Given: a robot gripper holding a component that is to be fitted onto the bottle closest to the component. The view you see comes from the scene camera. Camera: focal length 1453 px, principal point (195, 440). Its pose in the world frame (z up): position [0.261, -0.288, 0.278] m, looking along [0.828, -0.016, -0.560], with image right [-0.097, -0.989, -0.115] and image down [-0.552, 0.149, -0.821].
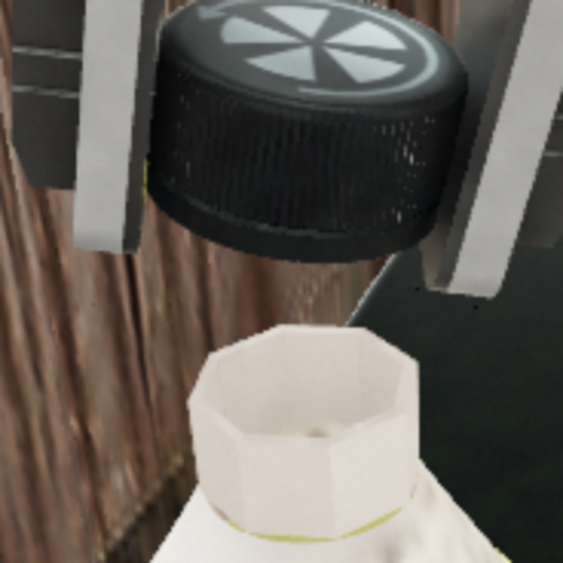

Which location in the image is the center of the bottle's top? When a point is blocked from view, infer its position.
(303, 381)
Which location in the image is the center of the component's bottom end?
(291, 187)
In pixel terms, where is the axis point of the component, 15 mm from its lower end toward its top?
(312, 53)
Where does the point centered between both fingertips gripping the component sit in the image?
(292, 177)
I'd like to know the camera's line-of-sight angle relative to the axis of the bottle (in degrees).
57.8 degrees
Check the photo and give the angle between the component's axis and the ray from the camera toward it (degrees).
63.1 degrees
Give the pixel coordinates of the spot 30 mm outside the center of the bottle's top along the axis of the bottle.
(281, 127)
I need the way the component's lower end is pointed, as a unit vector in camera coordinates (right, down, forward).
[-0.10, 0.79, 0.60]
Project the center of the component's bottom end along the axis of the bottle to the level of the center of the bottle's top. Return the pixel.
(305, 356)
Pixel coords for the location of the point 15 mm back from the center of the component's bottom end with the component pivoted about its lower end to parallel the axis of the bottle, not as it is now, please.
(279, 50)
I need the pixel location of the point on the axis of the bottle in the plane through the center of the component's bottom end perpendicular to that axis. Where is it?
(289, 209)
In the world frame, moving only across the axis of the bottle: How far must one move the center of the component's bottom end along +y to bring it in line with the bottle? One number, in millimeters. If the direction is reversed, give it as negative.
1
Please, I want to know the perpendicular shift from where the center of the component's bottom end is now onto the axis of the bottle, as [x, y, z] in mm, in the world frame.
[-5.2, 1.0, 0.0]
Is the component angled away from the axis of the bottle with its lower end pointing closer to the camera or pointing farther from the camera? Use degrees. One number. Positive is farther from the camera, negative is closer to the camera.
3.0
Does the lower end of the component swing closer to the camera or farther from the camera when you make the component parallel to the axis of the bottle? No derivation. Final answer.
Closer
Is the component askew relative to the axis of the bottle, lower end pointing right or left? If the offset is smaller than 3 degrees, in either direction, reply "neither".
Left
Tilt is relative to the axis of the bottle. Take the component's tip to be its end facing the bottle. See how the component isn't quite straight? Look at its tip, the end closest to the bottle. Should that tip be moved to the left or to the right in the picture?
Right
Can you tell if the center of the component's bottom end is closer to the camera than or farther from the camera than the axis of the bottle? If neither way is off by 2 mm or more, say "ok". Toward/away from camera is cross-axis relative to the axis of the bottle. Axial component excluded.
Farther
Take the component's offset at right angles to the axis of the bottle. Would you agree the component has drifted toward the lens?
No
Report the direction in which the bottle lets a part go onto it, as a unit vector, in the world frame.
[0.00, 0.00, -1.00]
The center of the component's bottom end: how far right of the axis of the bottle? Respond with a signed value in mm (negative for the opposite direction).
0
